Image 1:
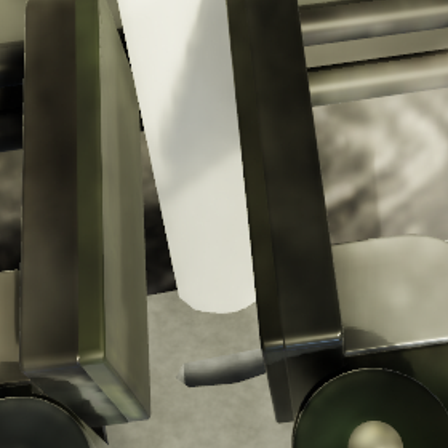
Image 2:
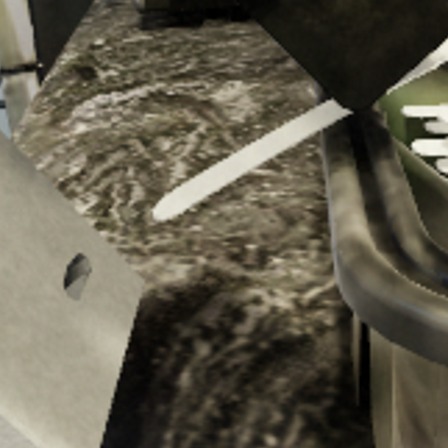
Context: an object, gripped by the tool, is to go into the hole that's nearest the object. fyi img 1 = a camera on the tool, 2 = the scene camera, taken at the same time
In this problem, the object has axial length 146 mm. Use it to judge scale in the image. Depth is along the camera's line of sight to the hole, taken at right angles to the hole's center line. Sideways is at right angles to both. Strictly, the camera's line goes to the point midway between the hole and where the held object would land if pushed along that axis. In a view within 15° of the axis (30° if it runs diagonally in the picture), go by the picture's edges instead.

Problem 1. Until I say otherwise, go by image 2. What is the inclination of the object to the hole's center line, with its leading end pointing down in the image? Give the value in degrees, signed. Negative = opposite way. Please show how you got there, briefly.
Leading end at (154, 214)
50 mm back along its center line: (412, 64)
If it were straight, that would be at (403, 42)
The difference has a component of 24.1 px down in the image
At about 6.19 px/mm, that's 24.1 / 6.19 = 3.9 mm
Its tail end leans asin(3.9 / 50) = 4° that way, so its leading end points up in the image
Answer: -4
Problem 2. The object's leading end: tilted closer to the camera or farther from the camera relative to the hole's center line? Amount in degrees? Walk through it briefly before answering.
If it were straight, the object would be seen about 70° from end-on
It's seen about 78° from end-on
Its tail end leans 78 - 70 = 8° farther from the camera, so its leading end points closer to the camera
Answer: closer, 8 degrees
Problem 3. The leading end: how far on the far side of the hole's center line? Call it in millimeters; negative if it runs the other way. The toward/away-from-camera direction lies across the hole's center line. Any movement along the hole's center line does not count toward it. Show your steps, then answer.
Image 2: leading end at (154, 214), hole at (76, 274)
Image 1: leading end at (234, 307), hole at (230, 369)
Let g be the gap along the axis, d the offset away from image 2's camera, and s the offset downward in image 2
s ≈ 0.0 mm
In image 2 it looks 16.7 mm out along the axis: 0.89 g + 0.46 d = 16.7
In image 1 it looks 0.4 mm across the axis (right is positive): -1.0 d = 0.4
Solving: g = 19.0 mm, d = -0.4 mm
Answer: -0.4
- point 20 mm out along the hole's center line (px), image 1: (231, 303)
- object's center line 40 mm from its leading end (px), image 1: (183, 96)
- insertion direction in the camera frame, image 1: [-0.05, 0.56, 0.83]
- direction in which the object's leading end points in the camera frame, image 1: [0.10, 0.62, 0.78]
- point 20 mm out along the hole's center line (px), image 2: (160, 210)
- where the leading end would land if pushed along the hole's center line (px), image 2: (76, 275)
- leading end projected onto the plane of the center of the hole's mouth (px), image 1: (232, 369)
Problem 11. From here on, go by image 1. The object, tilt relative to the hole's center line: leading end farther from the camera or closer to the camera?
closer
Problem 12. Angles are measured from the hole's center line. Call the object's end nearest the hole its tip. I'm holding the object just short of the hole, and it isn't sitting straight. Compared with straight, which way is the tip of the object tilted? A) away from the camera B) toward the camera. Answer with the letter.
B
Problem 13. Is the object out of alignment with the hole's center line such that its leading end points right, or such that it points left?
right
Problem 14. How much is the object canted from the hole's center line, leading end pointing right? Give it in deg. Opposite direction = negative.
9
